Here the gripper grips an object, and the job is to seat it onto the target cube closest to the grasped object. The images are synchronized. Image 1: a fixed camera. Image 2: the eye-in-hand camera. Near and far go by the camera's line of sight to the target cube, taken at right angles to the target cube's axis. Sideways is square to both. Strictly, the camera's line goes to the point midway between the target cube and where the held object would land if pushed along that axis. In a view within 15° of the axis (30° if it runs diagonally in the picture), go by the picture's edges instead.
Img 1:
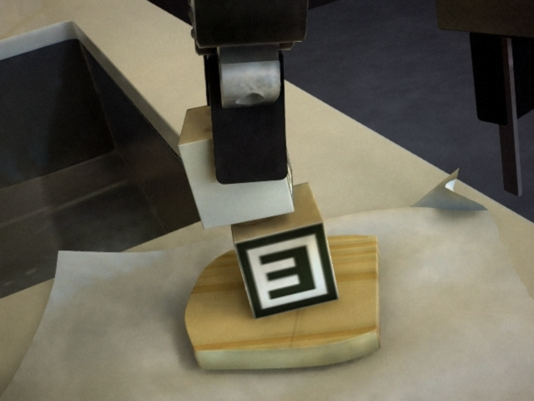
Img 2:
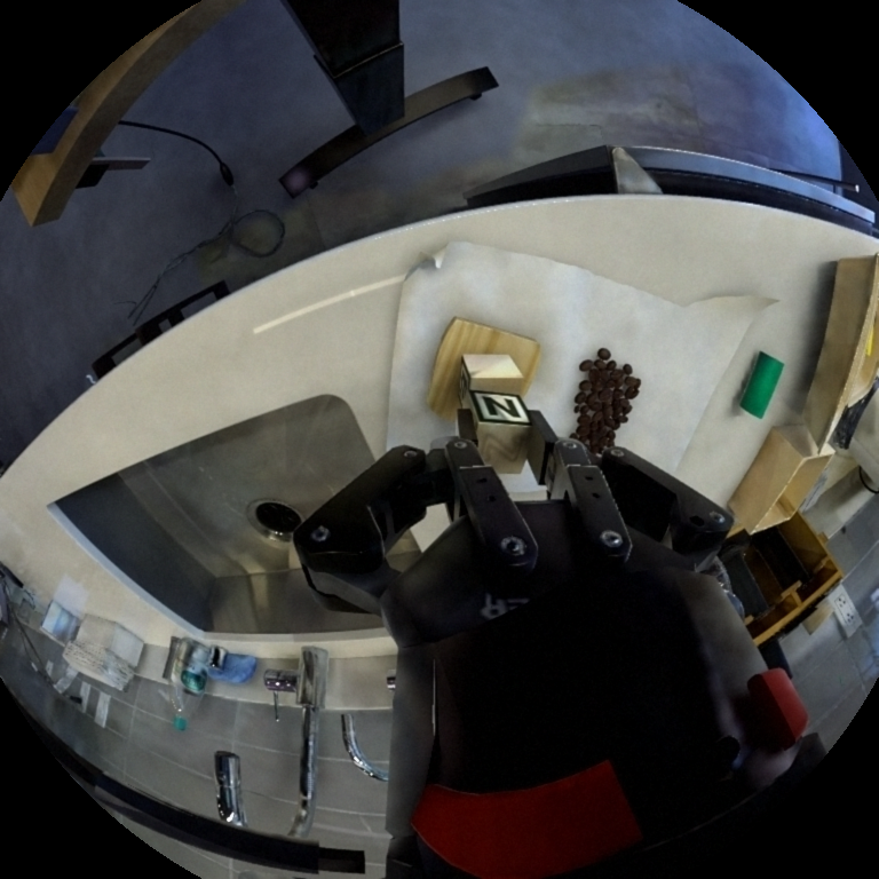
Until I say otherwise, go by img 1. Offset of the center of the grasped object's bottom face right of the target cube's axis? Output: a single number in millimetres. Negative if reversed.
-6.4
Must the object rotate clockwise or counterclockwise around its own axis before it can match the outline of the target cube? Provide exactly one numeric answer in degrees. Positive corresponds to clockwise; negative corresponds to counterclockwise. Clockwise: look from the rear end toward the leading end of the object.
-6.4
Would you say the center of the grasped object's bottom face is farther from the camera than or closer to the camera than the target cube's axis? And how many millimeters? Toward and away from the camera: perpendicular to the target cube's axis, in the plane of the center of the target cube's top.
Farther, 3.8 mm
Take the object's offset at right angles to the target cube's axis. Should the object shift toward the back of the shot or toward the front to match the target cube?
Toward the front
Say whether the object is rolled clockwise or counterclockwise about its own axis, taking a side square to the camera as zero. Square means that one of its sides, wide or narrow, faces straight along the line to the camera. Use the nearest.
Clockwise
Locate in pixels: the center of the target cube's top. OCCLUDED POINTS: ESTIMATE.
(272, 210)
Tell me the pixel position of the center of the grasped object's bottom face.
(250, 199)
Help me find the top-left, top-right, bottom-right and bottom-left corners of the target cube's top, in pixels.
(226, 200), (308, 180), (324, 220), (232, 243)
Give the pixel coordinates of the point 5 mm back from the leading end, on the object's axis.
(246, 186)
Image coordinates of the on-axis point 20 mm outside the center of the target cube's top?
(259, 156)
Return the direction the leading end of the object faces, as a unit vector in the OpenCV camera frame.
[0.22, 0.86, 0.46]
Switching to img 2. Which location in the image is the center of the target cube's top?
(494, 401)
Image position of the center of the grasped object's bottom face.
(487, 415)
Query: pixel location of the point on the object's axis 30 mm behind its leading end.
(500, 450)
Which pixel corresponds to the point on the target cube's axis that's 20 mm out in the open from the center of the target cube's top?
(502, 421)
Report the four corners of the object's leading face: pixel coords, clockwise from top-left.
(466, 388), (520, 394), (506, 438), (456, 435)
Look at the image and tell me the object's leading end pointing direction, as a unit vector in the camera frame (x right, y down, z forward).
[-0.09, -0.61, 0.79]
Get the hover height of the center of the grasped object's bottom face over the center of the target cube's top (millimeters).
4.0 mm
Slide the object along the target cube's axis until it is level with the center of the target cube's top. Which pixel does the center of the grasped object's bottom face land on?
(486, 411)
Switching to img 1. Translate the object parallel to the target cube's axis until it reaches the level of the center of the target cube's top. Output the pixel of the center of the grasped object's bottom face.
(252, 209)
